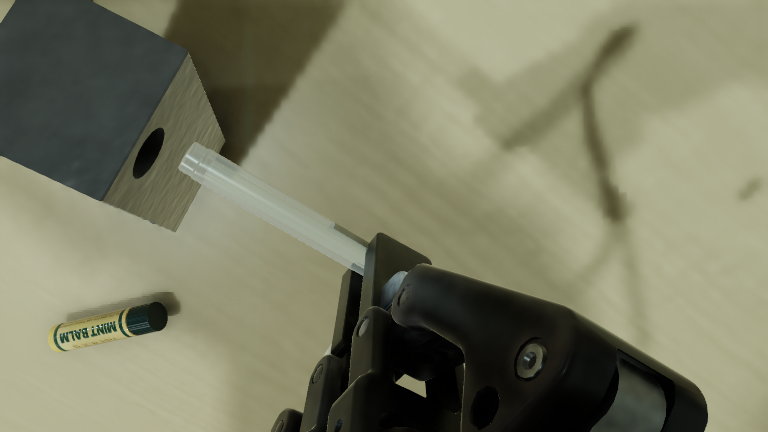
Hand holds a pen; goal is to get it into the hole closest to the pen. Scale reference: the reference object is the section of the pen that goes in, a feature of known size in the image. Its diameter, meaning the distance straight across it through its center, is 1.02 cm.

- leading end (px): (186, 155)
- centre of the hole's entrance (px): (149, 153)
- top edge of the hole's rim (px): (162, 127)
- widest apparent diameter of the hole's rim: 57 px
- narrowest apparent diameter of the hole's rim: 19 px
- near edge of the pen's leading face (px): (184, 154)
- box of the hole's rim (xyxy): [132, 127, 164, 178]
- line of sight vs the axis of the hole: 73°
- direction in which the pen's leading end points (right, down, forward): [-0.82, -0.50, -0.26]
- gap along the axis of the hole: 8.7 mm
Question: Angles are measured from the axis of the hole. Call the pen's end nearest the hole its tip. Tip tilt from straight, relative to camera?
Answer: 9° toward the camera.
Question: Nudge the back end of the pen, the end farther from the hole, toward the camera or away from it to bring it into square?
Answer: Toward the camera
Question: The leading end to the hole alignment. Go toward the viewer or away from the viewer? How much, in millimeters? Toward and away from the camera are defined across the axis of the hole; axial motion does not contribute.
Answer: toward, 2.6 mm
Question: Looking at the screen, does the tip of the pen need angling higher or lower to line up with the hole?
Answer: Lower
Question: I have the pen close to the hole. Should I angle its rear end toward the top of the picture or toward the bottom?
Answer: Top
